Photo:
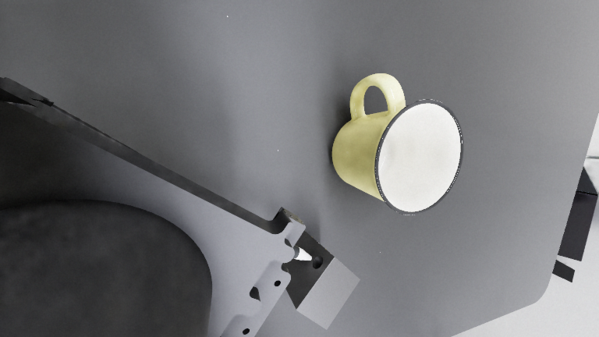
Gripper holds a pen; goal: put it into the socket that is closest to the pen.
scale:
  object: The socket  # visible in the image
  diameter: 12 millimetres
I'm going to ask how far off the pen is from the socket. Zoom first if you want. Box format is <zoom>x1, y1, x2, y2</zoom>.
<zoom>260, 210, 360, 310</zoom>
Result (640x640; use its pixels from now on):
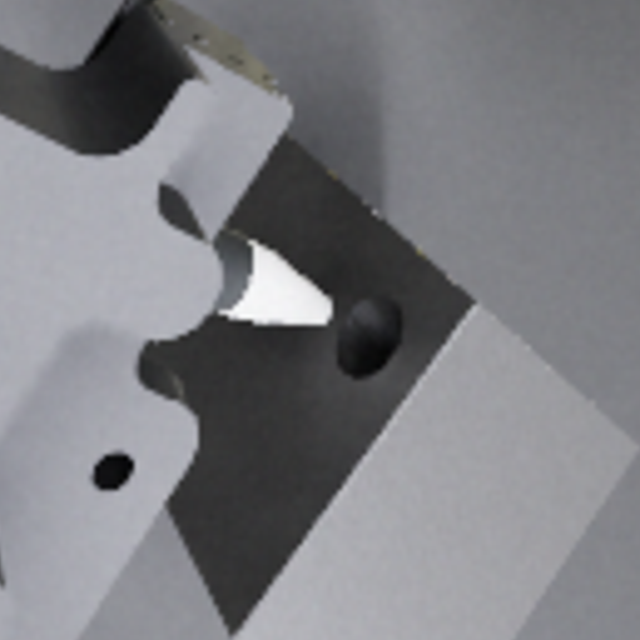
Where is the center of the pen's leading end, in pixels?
(323, 311)
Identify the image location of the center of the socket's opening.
(369, 335)
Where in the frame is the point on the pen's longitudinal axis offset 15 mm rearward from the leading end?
(247, 280)
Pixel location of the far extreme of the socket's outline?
(346, 317)
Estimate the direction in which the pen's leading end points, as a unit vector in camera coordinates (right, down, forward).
[0.75, 0.50, 0.44]
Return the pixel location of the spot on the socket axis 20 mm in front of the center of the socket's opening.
(278, 260)
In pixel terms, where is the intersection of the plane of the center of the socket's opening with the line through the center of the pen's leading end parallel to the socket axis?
(329, 316)
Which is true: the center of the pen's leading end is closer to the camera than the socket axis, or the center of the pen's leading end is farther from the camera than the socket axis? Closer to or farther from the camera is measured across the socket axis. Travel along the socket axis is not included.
farther
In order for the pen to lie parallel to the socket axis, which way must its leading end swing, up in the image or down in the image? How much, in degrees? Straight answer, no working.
down, 13 degrees
